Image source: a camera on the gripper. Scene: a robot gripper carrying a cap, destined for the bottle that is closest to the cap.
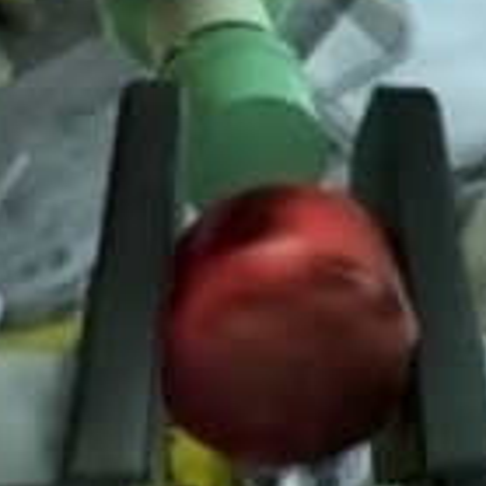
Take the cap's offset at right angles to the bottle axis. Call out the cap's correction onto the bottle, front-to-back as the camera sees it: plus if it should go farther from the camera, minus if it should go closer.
+1.9 mm
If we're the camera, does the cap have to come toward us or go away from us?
away from us
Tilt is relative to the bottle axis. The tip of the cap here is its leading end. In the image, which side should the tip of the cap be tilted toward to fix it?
Left
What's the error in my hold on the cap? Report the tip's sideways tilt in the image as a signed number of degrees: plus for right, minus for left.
10°
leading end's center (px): [281, 277]
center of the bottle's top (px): [256, 165]
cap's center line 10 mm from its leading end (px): [284, 351]
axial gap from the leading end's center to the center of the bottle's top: 2.49 cm
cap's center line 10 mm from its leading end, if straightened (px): [304, 349]
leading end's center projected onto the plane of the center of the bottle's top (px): [242, 158]
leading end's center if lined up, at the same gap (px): [298, 285]
